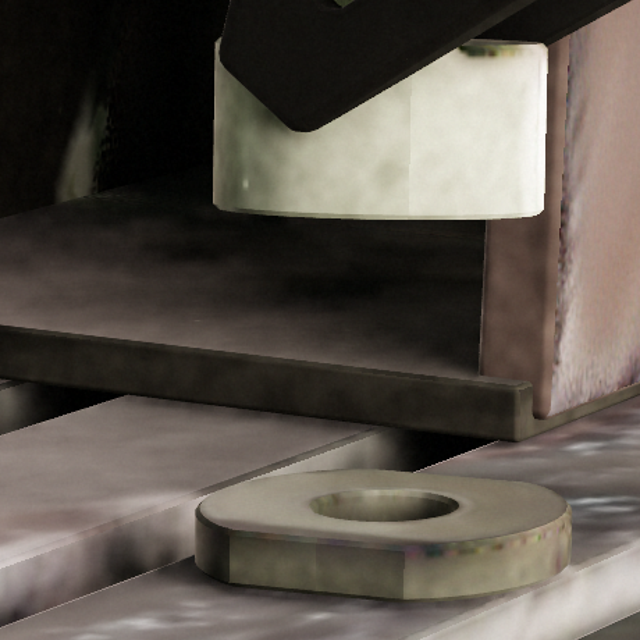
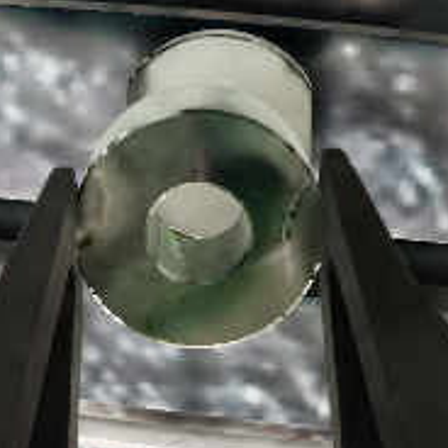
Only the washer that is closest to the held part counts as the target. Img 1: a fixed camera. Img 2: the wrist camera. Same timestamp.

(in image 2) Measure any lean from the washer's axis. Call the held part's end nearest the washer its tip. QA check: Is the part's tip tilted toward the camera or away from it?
The tip is tilted 3° away from the camera.
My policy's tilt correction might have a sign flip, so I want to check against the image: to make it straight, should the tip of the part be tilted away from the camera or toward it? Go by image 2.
The tip should be tilted toward the camera.
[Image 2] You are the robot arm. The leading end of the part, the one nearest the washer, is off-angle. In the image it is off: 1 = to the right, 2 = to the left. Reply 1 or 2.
2
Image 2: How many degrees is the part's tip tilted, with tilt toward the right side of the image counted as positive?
-5°
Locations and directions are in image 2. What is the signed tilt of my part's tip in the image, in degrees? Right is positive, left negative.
-5°
